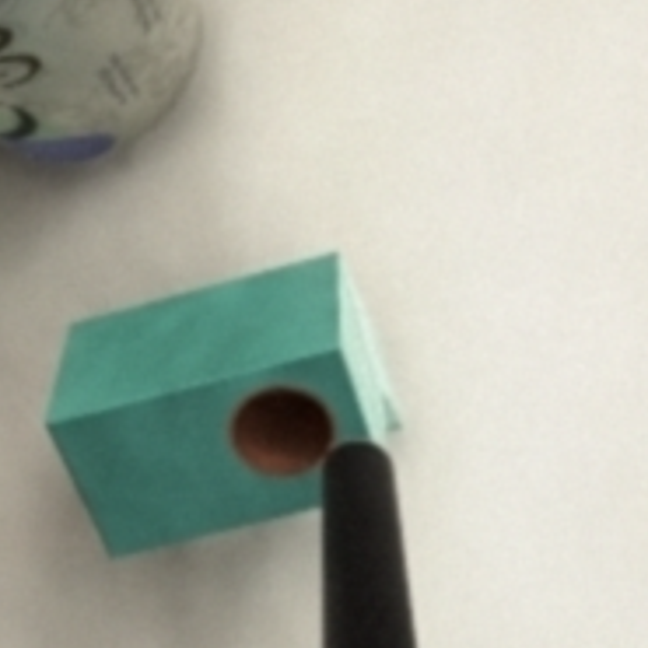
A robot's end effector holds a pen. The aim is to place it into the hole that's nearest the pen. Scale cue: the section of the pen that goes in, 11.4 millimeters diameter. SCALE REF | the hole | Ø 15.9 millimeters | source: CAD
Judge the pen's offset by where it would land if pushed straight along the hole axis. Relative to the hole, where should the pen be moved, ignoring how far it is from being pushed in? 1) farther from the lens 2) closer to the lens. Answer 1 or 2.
1
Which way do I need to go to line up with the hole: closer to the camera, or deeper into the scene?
Deeper into the scene.
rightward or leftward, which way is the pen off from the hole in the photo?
rightward
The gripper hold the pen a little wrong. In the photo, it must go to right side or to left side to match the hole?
Left side
